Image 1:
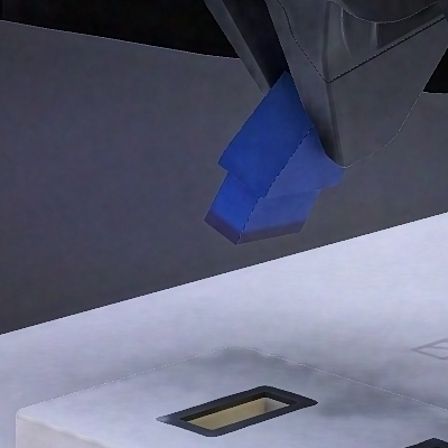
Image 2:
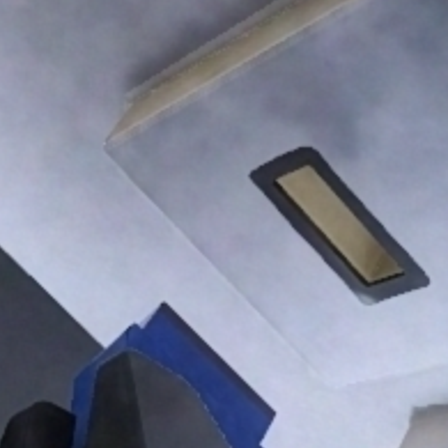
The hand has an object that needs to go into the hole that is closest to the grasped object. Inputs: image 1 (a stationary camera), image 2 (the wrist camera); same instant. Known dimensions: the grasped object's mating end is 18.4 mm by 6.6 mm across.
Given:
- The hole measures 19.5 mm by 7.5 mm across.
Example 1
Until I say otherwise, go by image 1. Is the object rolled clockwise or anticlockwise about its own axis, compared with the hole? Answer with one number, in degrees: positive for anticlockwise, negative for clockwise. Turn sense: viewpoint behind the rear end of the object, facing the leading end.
+10

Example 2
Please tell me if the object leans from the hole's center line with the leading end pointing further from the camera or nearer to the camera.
further

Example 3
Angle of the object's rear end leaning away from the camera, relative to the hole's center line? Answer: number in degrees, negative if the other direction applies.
-9

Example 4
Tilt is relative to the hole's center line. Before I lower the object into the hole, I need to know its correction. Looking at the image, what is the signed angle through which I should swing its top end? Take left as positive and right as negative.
24°

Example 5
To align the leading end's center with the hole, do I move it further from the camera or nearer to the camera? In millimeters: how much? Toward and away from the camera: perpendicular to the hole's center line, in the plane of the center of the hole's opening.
4.5 mm nearer

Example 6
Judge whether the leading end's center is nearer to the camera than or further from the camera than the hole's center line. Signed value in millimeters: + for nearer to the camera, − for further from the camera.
-4.5

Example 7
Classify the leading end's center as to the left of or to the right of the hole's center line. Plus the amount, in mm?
1.7 mm right

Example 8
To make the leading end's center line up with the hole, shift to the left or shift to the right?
left

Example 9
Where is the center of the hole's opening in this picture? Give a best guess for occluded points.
[239, 410]

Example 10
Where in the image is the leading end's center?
[252, 226]

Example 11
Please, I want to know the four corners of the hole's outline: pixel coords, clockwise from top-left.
[177, 418], [265, 391], [299, 402], [211, 430]

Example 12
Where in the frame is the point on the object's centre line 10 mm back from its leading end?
[279, 172]

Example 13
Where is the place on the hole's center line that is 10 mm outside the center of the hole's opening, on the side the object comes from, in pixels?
[239, 349]

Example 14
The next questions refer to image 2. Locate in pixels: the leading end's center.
[202, 372]

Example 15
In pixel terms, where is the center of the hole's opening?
[338, 228]

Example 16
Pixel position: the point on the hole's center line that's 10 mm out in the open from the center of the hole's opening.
[304, 284]

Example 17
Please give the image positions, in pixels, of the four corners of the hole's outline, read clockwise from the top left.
[269, 181], [309, 163], [407, 274], [365, 288]

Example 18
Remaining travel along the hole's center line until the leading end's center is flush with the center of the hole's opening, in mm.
28.3 mm

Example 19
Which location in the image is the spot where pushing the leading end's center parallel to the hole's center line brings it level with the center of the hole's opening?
[305, 207]

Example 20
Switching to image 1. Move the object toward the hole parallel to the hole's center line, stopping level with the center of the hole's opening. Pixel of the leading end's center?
[250, 401]
